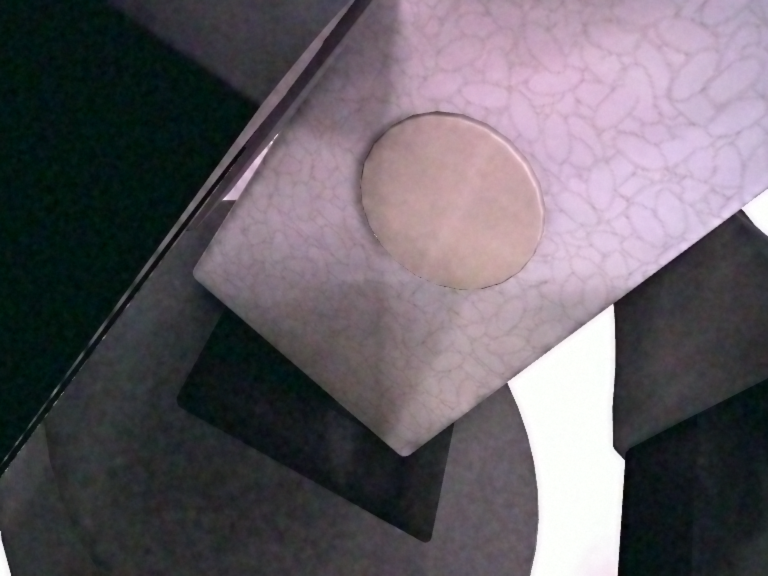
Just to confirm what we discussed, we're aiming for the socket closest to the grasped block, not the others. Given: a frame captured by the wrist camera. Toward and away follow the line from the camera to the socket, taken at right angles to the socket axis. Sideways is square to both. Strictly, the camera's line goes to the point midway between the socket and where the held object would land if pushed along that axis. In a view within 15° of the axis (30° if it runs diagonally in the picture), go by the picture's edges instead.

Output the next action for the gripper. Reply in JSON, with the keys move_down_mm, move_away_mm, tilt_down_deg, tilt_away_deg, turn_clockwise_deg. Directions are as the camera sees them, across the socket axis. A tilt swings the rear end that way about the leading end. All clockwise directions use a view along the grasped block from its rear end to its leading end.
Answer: {"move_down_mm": 8.0, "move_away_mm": -5.9, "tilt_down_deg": 0, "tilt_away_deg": 1, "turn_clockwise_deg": -13}
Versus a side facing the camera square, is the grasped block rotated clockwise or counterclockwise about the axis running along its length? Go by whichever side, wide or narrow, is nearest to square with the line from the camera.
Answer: counterclockwise
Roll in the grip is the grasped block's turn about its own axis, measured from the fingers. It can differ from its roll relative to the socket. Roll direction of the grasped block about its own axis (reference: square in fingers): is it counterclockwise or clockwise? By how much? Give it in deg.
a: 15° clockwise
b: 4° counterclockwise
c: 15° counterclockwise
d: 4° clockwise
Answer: a
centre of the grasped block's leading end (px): (332, 325)
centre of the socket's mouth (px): (330, 410)
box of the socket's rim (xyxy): [173, 284, 455, 546]
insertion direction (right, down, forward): [-0.52, 0.55, 0.65]
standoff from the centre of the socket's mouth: 5.8 mm
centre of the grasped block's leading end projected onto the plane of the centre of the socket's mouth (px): (313, 346)
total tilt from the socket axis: 1°
